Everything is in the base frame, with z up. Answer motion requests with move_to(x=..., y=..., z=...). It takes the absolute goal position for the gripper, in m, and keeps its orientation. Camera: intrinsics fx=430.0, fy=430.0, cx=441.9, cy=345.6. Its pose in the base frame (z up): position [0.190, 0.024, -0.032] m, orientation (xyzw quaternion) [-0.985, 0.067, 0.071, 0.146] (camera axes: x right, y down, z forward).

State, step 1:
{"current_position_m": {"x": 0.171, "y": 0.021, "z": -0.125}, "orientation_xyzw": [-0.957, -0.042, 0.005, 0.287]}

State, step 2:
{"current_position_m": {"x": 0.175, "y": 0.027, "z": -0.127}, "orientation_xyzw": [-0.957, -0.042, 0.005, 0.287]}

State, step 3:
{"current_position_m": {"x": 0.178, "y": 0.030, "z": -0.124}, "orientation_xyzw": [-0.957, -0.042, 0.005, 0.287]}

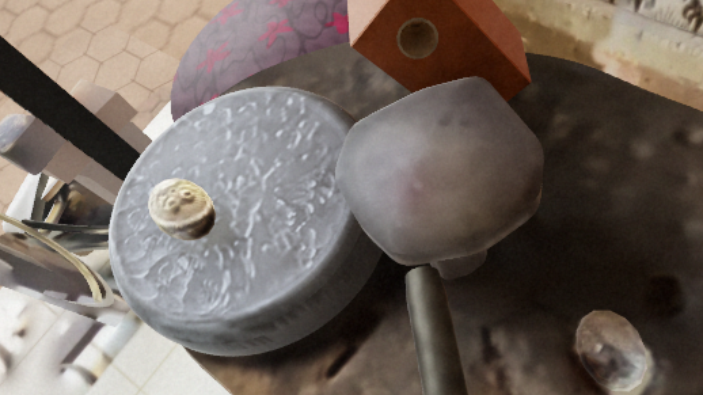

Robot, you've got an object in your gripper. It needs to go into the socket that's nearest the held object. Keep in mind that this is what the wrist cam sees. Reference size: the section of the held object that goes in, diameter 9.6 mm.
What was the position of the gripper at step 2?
{"x": 0.175, "y": 0.027, "z": -0.127}

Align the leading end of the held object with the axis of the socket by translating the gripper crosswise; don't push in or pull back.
move_to(x=0.184, y=0.030, z=-0.124)
